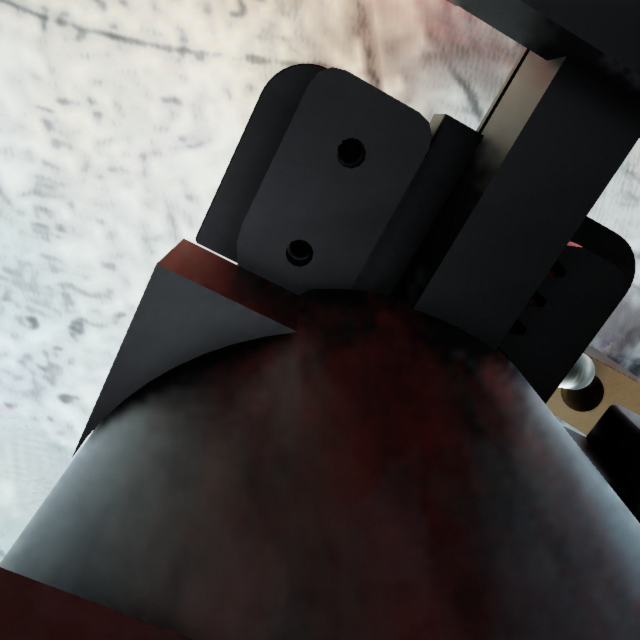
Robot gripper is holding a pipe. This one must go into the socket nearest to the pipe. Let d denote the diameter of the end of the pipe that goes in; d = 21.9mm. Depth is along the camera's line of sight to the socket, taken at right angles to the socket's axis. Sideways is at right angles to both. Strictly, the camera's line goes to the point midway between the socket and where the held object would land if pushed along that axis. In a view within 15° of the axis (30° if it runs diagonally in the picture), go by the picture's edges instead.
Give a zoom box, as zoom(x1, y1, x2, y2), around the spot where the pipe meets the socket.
zoom(520, 320, 640, 440)
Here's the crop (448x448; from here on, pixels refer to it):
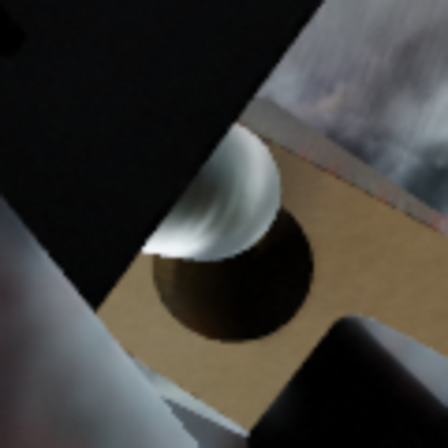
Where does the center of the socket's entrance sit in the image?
(230, 265)
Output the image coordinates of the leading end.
(203, 188)
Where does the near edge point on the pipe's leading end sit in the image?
(275, 220)
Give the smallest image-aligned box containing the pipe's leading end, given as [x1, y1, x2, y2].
[129, 116, 281, 260]
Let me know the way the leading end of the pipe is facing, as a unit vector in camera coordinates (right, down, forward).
[0.64, 0.14, 0.76]
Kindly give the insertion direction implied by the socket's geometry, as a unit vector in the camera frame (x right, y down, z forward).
[0.67, 0.24, 0.70]
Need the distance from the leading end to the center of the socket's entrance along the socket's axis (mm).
3.9 mm
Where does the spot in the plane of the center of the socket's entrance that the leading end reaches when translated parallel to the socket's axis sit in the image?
(213, 192)
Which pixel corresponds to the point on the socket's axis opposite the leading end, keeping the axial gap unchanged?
(221, 261)
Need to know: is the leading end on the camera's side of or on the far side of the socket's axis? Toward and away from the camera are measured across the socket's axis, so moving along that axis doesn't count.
Far side
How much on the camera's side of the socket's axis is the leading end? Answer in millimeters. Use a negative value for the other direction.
-7.2
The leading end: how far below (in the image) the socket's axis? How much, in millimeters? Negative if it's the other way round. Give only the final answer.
-8.7
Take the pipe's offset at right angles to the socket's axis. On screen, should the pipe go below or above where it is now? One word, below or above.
below
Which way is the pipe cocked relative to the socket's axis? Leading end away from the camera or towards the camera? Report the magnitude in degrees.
Away, 5°
